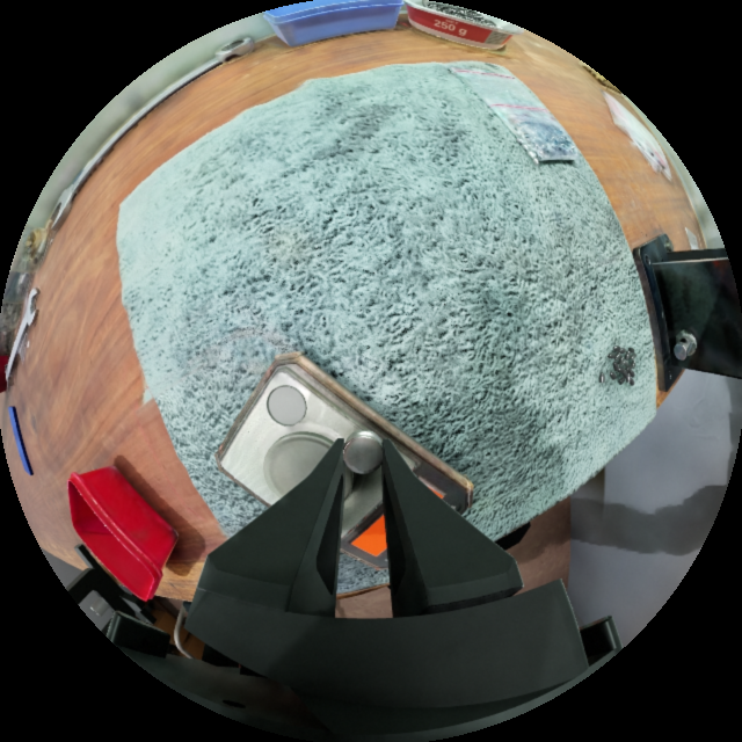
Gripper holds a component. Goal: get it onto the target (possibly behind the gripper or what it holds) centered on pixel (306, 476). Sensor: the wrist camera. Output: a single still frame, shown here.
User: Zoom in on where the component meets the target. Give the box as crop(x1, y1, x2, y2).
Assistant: crop(150, 260, 550, 660)
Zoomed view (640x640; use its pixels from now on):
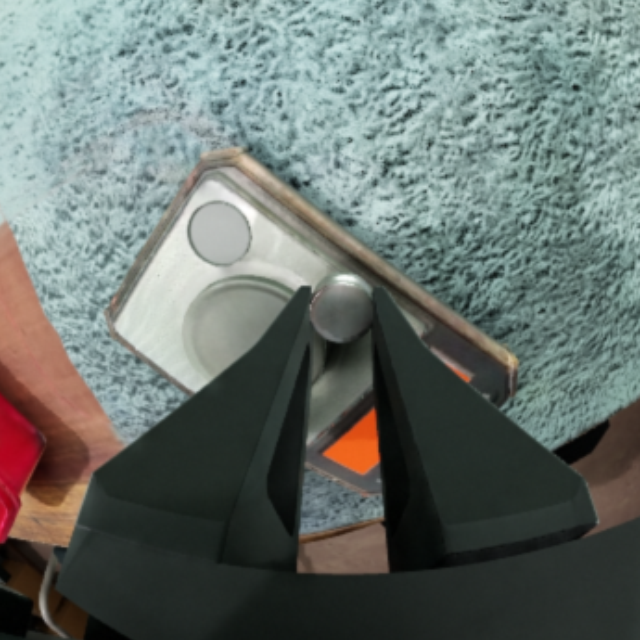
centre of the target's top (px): (251, 347)
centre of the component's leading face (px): (342, 300)
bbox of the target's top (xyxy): [181, 279, 325, 405]
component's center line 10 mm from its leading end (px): (341, 313)
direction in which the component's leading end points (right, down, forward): [-0.01, -0.04, 1.00]
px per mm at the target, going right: 3.3
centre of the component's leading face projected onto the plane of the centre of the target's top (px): (342, 295)

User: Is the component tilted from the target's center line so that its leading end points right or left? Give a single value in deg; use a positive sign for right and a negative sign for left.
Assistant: 1

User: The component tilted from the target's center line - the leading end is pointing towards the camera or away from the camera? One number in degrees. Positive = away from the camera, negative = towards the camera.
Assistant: 4

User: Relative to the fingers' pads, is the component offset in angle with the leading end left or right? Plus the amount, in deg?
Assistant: 0°

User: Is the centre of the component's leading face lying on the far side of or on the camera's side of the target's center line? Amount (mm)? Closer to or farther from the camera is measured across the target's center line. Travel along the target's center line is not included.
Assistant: 25 mm to the camera's side

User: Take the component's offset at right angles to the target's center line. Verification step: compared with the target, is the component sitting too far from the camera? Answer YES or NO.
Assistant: NO
